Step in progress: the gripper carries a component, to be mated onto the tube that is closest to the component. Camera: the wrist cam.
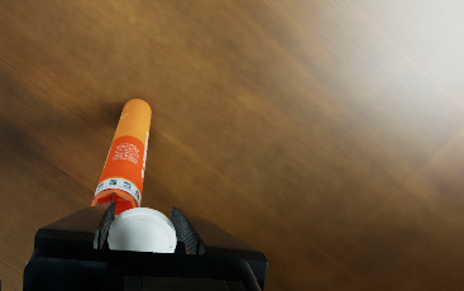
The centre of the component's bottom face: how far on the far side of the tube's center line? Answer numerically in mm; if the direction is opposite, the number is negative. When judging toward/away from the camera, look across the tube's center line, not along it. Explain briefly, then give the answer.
Leading end at (142, 234), tube at (114, 213)
Gap along the axis ≈ 15.1 mm
Pushed straight on, it lands at (144, 213)
Its miss has a component of 5.3 px to the near side
Scale that way ≈ 1.42 px/mm
Offset = 5.3 / 1.42 = 3.7 mm
Answer: -3.7
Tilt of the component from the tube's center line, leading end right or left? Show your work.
Leading end at (142, 234)
10 mm back along its center line: (141, 250)
If it were straight, that would be at (140, 251)
The difference has a component of 1.5 px right
At about 2.09 px/mm, that's 1.5 / 2.09 = 0.7 mm
Its rear end leans asin(0.7 / 10) = 4° that way, so its leading end points left
Answer: left
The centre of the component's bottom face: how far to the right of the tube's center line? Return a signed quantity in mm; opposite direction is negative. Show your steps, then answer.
Leading end at (142, 234), tube at (114, 213)
Gap along the axis ≈ 15.1 mm
Pushed straight on, it lands at (144, 213)
Its miss has a component of 29.4 px right
Scale that way ≈ 1.79 px/mm
Offset = 29.4 / 1.79 = 16.4 mm
Answer: 16.4
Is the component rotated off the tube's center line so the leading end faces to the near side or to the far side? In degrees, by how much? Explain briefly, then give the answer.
Leading end at (142, 234)
10 mm back along its center line: (141, 250)
If it were straight, that would be at (140, 251)
The difference has a component of 0.8 px to the near side
At about 1.57 px/mm, that's 0.8 / 1.57 = 0.5 mm
Its rear end leans asin(0.5 / 10) = 3° that way, so its leading end points to the far side
Answer: 3° to the far side
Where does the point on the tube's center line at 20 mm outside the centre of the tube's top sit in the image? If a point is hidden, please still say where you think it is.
(108, 241)
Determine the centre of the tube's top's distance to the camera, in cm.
19.4 cm
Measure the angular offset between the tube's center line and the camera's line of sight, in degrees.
43
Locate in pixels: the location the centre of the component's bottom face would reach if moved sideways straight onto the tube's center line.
(109, 234)
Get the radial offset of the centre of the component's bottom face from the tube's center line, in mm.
16.9
